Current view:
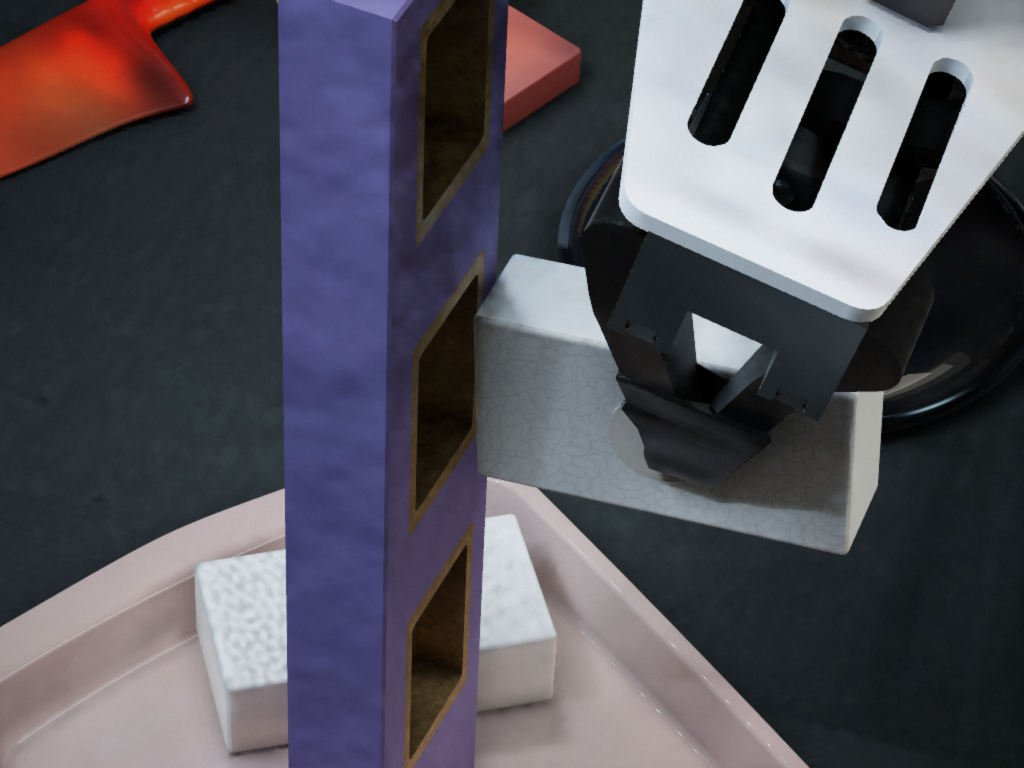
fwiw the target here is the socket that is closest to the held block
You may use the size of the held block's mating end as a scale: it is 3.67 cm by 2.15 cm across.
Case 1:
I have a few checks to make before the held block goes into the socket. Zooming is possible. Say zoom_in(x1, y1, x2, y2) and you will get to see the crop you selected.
zoom_in(420, 0, 1020, 600)
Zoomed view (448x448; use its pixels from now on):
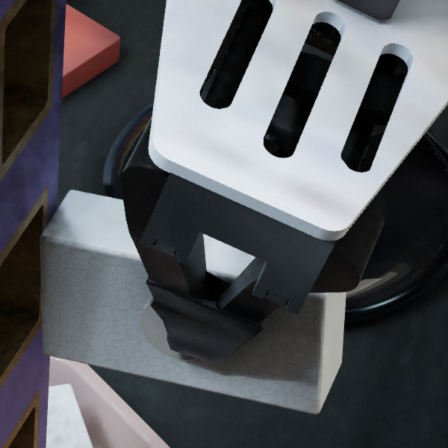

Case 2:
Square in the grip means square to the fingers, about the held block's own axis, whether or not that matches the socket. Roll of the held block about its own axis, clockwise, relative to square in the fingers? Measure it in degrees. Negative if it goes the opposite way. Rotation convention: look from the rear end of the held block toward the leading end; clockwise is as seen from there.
7

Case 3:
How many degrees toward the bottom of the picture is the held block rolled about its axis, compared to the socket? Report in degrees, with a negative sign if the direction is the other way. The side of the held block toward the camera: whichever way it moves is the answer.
-6

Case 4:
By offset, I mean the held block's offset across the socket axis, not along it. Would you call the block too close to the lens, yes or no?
No

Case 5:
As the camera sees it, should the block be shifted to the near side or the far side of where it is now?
the near side

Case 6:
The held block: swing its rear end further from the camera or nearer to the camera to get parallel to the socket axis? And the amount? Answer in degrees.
1° further

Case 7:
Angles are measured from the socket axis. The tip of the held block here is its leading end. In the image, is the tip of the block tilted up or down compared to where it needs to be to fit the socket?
down

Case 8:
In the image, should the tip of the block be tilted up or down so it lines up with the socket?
up

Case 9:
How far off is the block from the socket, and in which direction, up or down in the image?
7.9 mm up

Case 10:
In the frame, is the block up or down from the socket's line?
It's up from the line in the frame.
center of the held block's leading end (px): (55, 272)
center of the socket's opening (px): (19, 294)
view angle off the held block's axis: 73°
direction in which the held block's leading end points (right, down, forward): [-0.94, -0.20, 0.28]
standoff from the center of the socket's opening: 3.0 mm
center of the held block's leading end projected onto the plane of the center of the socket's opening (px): (44, 268)
